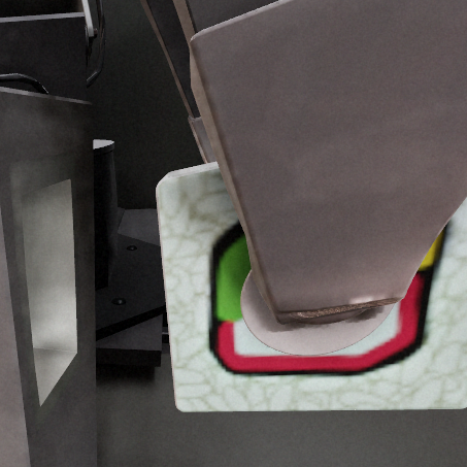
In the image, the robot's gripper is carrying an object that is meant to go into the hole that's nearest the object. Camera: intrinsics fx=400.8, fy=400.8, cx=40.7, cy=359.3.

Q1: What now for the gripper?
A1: Swing the object's back end 10.2° down in the image, pivoting on its leading end. Twist it 2.7° counterclockwise, as seen from its back end. Move the object 0.0018 m down in the image and 0.0005 m towards the camera. Then guide it straight in.

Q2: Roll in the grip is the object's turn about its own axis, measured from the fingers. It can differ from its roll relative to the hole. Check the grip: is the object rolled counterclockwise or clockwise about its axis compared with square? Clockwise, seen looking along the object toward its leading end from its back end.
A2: Counterclockwise

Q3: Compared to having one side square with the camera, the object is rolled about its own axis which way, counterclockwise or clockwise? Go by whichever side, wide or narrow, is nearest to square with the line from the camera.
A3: Counterclockwise

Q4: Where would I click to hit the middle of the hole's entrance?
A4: [55, 292]

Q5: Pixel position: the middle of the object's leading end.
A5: [168, 289]

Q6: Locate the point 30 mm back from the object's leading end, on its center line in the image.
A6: [395, 262]

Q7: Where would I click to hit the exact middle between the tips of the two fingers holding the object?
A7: [287, 299]

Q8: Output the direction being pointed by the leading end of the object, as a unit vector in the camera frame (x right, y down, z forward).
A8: [-0.93, 0.06, 0.37]

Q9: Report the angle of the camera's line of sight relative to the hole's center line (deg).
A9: 69.5°

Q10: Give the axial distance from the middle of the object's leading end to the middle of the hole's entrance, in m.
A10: 0.0198 m

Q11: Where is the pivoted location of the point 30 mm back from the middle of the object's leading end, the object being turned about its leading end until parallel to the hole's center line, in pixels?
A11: [394, 301]

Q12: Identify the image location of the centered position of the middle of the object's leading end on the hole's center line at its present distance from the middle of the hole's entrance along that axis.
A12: [167, 299]

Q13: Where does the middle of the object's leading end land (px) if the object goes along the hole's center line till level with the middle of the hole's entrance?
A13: [56, 282]

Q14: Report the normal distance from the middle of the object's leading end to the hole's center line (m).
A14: 0.0019 m
